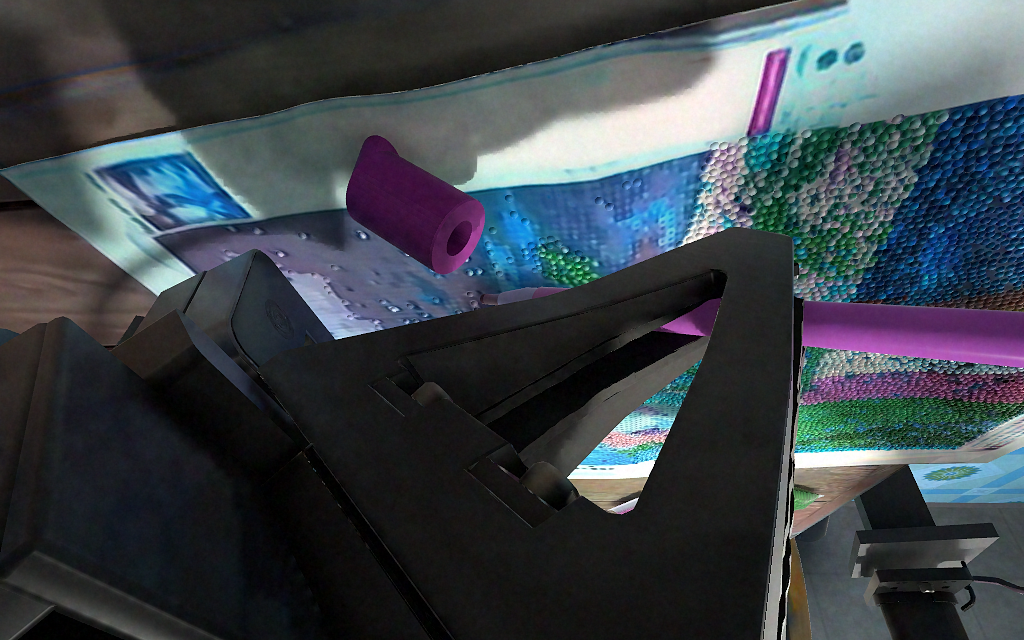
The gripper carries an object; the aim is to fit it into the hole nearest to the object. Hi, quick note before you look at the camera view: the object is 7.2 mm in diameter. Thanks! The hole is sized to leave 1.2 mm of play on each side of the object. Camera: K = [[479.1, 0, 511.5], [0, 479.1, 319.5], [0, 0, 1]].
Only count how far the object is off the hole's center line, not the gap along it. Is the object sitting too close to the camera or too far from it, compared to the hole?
Too far
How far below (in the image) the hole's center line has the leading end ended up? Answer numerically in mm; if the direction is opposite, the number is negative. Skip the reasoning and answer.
9
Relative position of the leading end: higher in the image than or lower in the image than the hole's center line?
Lower
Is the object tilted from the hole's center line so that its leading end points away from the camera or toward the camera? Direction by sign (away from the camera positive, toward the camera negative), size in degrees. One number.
21
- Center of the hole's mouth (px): (459, 238)
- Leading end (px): (482, 298)
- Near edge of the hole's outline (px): (451, 232)
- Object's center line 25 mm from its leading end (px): (574, 305)
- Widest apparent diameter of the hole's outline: 40 px
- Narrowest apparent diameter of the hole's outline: 19 px
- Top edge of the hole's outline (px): (469, 221)
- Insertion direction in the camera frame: [-0.80, -0.51, 0.30]
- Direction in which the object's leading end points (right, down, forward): [-0.80, -0.08, 0.59]
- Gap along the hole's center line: 13 mm
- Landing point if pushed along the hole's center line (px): (442, 273)
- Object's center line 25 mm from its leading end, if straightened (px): (569, 354)
